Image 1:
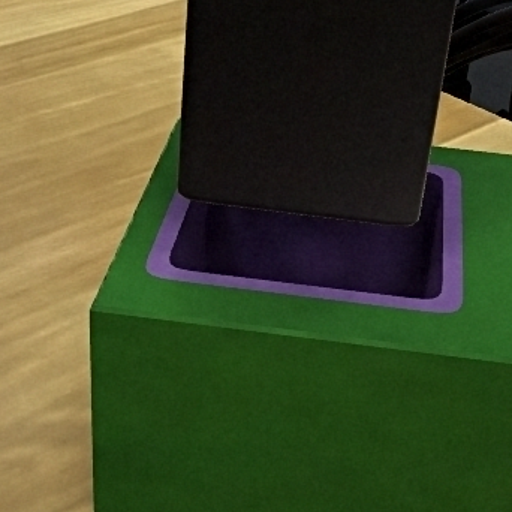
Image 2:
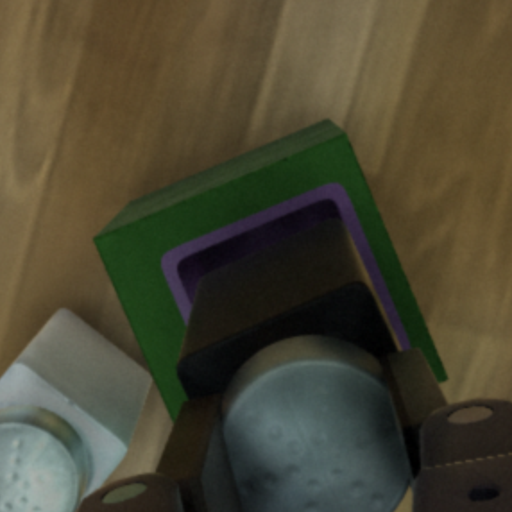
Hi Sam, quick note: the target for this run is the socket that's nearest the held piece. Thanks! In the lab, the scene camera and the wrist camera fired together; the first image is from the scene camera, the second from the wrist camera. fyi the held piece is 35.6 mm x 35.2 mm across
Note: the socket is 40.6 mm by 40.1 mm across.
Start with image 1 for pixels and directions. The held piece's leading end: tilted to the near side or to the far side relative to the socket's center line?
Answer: Near side
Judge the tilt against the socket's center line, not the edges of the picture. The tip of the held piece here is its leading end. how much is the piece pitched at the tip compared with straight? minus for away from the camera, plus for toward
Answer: +3°
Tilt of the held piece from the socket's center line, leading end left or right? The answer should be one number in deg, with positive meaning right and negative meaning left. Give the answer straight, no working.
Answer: -1
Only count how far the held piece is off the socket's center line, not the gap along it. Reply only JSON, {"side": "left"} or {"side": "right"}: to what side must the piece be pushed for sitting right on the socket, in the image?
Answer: {"side": "right"}
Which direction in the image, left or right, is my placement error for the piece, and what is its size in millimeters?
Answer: Left, 3 mm
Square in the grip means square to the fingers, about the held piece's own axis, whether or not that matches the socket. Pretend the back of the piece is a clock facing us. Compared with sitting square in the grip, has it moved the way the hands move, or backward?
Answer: It has moved backward, 11°.
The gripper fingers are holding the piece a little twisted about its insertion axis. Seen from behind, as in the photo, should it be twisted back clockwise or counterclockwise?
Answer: Clockwise
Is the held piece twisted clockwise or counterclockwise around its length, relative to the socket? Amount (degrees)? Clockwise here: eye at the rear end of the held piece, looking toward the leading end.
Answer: 2° counterclockwise
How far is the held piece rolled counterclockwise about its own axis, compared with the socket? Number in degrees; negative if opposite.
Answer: 2
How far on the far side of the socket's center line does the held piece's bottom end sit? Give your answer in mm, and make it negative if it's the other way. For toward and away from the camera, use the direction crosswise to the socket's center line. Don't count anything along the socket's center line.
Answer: 1
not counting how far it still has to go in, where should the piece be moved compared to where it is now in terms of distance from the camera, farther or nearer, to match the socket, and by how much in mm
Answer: nearer, 1 mm
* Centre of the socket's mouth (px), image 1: (315, 216)
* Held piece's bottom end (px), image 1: (303, 168)
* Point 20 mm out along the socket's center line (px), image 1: (326, 101)
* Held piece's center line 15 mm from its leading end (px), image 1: (314, 78)
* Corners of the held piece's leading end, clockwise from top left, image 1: (207, 112), (416, 137), (418, 235), (172, 204)
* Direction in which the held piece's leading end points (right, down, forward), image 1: [-0.09, 0.86, 0.49]
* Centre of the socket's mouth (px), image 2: (286, 306)
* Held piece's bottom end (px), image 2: (299, 315)
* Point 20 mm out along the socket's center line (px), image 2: (289, 332)
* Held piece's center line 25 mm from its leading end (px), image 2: (304, 356)
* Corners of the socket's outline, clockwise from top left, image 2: (172, 262), (333, 194), (399, 351), (240, 418)
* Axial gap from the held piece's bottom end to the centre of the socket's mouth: 8 mm
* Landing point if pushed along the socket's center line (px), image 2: (298, 305)
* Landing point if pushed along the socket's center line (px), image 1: (300, 212)
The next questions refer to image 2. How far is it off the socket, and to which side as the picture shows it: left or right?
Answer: 3 mm to the right
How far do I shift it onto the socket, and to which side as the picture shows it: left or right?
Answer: 3 mm to the left
